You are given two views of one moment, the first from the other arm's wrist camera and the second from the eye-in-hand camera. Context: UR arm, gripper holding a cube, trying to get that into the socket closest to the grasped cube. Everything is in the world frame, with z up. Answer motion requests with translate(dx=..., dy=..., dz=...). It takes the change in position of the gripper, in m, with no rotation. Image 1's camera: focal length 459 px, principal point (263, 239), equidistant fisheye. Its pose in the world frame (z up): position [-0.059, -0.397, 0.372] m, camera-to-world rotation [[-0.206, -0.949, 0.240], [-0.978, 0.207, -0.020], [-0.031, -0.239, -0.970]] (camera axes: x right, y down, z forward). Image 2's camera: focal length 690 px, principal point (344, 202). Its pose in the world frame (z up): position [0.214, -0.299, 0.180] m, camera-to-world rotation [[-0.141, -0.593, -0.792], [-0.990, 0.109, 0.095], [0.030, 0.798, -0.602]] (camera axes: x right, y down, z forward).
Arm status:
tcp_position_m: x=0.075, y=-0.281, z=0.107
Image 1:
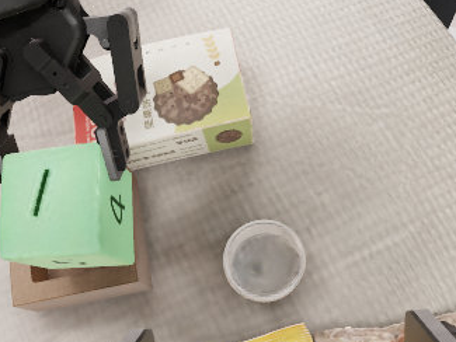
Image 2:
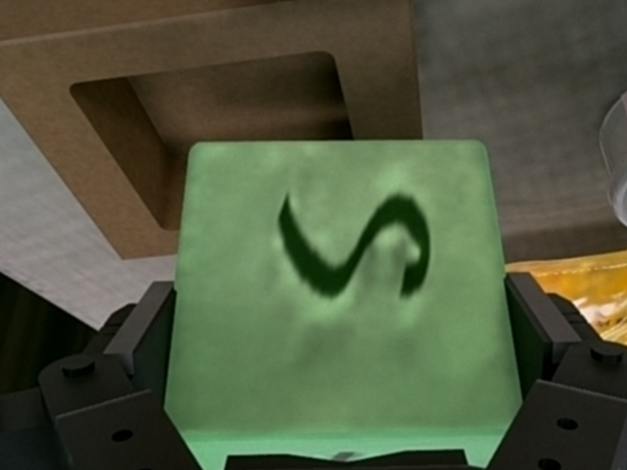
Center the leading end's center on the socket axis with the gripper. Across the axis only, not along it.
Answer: translate(dx=0.003, dy=0.031, dz=0.000)

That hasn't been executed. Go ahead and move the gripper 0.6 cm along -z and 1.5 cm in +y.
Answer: translate(dx=0.000, dy=0.015, dz=-0.006)
